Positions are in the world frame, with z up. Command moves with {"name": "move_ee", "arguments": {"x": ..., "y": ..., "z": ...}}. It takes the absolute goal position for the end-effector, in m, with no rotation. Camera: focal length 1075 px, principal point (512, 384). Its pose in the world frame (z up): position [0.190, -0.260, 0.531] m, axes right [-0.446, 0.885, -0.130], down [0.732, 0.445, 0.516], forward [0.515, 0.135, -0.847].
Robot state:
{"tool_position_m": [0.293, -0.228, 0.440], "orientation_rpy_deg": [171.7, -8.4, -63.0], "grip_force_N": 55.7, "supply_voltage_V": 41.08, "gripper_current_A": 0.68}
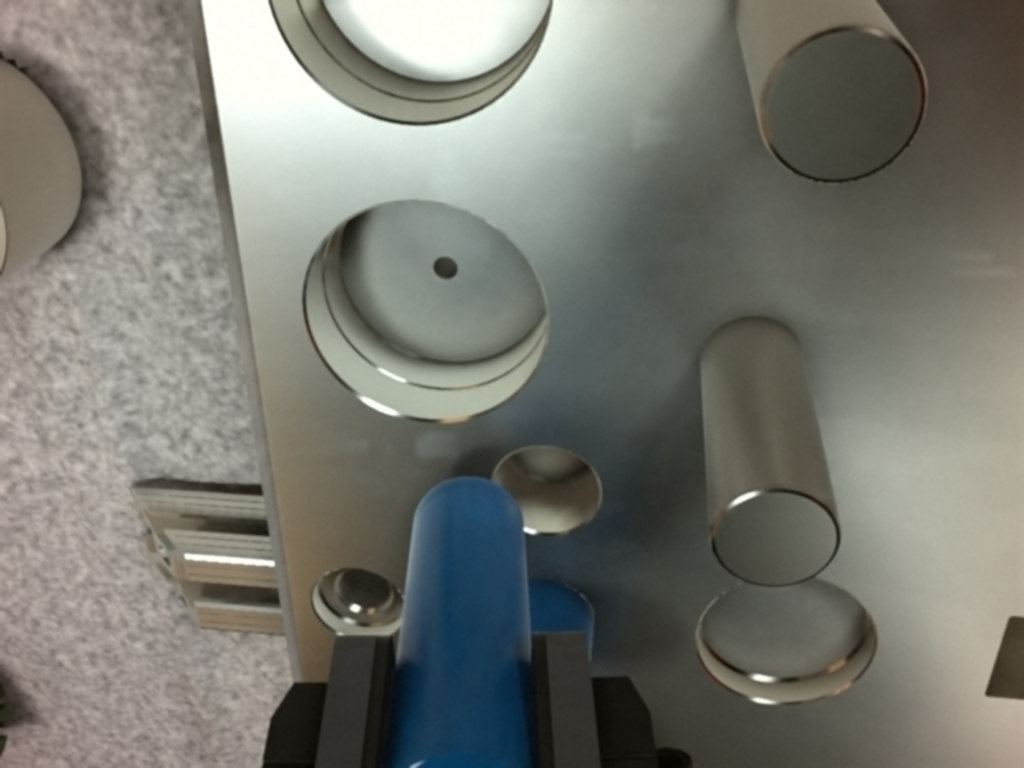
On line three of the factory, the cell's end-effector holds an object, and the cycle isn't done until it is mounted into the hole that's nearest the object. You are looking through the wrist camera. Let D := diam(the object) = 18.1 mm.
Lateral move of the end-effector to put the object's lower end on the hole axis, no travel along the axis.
{"name": "move_ee", "arguments": {"x": 0.288, "y": -0.217, "z": 0.440}}

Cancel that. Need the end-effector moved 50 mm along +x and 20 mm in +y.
{"name": "move_ee", "arguments": {"x": 0.343, "y": -0.208, "z": 0.440}}

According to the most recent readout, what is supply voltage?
41.08 V
